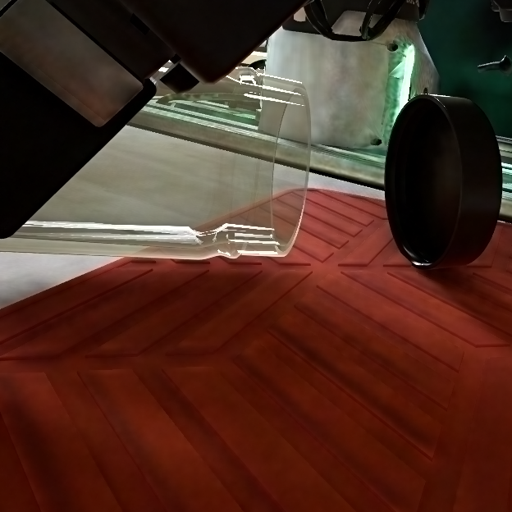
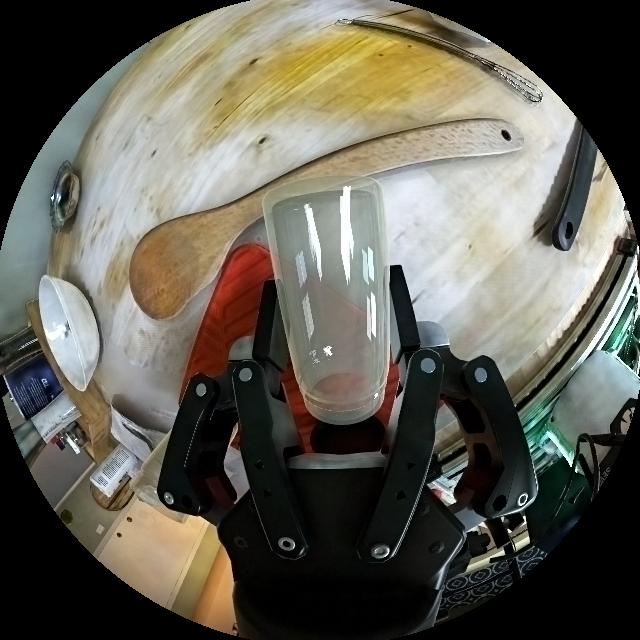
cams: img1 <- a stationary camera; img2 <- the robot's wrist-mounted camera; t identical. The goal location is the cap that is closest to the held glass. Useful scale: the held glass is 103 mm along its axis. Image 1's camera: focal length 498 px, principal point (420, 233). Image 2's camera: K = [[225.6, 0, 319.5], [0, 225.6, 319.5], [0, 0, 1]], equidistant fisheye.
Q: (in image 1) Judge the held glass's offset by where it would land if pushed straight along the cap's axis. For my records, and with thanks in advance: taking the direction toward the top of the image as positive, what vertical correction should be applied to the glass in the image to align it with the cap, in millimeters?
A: -3 mm
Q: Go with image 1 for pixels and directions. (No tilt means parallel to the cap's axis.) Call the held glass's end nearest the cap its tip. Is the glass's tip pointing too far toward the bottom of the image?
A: Yes
